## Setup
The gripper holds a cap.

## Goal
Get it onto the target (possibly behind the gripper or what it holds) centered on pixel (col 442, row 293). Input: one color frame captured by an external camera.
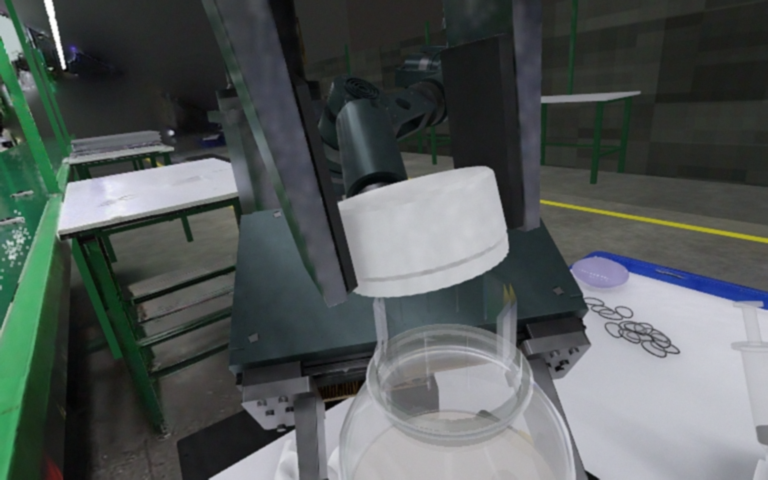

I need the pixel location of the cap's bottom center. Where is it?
[426, 262]
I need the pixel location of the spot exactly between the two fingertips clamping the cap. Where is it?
[417, 242]
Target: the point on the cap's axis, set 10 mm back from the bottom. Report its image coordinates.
[416, 222]
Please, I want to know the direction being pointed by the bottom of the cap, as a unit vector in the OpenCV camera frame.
[0.26, 0.94, 0.21]
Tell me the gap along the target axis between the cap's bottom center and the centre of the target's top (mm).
6.8
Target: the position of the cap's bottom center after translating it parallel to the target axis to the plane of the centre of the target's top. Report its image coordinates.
[427, 288]
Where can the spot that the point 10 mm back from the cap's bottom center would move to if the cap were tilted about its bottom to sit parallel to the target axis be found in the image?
[423, 222]
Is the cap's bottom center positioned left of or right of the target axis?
left
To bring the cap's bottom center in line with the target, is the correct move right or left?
right
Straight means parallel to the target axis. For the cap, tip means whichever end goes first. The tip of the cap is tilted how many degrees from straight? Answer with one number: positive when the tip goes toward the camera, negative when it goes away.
+7°
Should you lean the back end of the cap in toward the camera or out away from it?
toward
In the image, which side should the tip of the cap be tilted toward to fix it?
Left
